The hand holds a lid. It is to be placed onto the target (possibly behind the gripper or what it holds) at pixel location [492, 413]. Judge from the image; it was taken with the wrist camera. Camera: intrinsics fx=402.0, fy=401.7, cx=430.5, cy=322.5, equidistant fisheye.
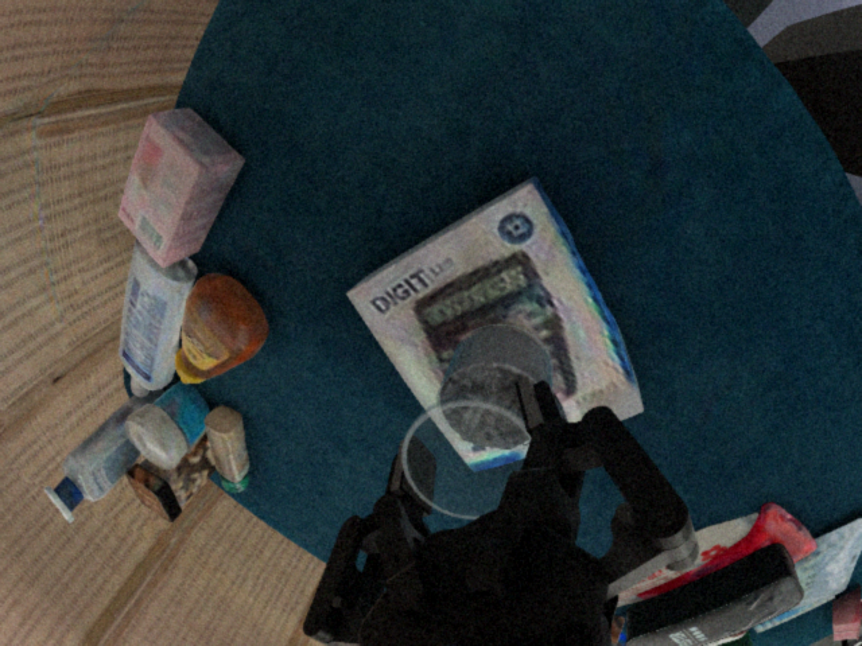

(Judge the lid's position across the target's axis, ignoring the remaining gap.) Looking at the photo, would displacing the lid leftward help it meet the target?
No
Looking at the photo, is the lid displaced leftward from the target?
Yes
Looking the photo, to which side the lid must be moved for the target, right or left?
Right
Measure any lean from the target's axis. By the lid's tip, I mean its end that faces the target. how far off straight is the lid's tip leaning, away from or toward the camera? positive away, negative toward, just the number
+17°
